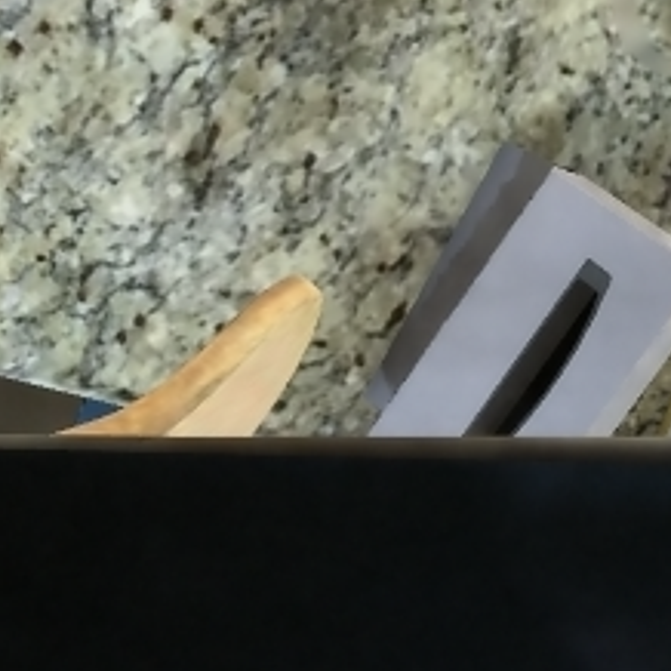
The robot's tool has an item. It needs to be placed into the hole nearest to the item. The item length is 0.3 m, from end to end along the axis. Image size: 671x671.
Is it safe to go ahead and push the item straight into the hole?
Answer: No. Tilt the item's back end 10° left, pivoting on its leading end. Then slide it straight in.
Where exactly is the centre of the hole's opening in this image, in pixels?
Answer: (532, 376)
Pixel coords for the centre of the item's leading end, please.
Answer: (259, 406)
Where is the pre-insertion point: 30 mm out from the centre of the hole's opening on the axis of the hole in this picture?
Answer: (504, 378)
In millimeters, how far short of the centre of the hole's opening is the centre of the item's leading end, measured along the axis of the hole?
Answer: Unclear from nearly end-on: probably 191 to 248 mm. A side view would settle it.
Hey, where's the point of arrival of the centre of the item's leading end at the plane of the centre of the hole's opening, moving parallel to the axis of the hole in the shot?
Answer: (532, 380)
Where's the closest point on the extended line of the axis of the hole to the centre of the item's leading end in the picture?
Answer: (259, 400)
